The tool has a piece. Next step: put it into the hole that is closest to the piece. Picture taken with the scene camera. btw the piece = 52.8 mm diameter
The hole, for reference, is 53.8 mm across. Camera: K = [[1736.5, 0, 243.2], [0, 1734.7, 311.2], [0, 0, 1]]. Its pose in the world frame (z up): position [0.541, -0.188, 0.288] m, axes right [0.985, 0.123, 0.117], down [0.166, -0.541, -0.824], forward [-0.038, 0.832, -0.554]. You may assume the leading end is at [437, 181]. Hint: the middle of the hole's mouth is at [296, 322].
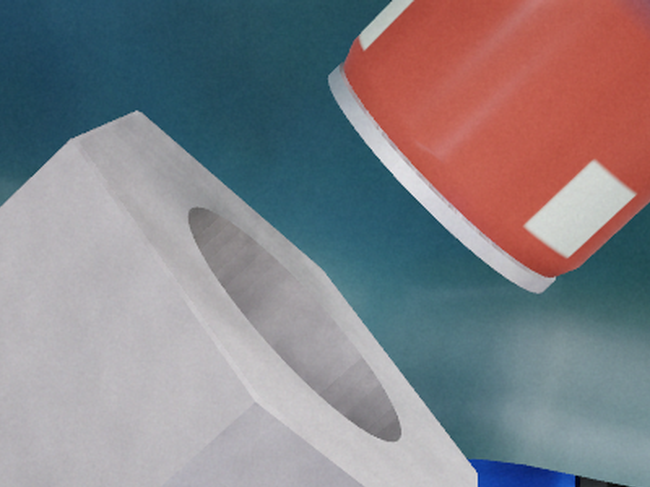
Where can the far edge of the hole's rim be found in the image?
[318, 302]

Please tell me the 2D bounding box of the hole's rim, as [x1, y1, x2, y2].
[187, 207, 400, 442]

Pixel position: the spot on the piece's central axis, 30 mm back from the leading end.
[569, 52]

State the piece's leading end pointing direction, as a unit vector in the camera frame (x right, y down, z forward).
[-0.68, 0.67, 0.29]

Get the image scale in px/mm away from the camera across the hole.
1.2

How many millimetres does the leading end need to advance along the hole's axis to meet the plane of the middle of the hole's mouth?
34.6 mm

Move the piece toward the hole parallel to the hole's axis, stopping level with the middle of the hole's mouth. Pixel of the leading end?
[286, 317]

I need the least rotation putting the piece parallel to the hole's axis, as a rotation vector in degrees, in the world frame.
[-3, 3, 1]

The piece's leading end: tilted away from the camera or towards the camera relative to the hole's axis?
Away

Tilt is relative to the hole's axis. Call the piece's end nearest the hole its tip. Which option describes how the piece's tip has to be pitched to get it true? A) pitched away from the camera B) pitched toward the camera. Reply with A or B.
B

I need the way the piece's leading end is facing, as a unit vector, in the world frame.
[-0.57, -0.21, -0.80]

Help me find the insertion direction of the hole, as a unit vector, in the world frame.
[-0.61, -0.26, -0.75]

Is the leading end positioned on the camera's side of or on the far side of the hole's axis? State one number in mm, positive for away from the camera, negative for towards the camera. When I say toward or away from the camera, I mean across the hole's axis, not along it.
-3.5

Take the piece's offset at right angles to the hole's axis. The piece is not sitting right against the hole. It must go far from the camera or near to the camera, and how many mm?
Far from the camera, by 3.5 mm.

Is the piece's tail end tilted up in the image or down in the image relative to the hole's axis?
Up
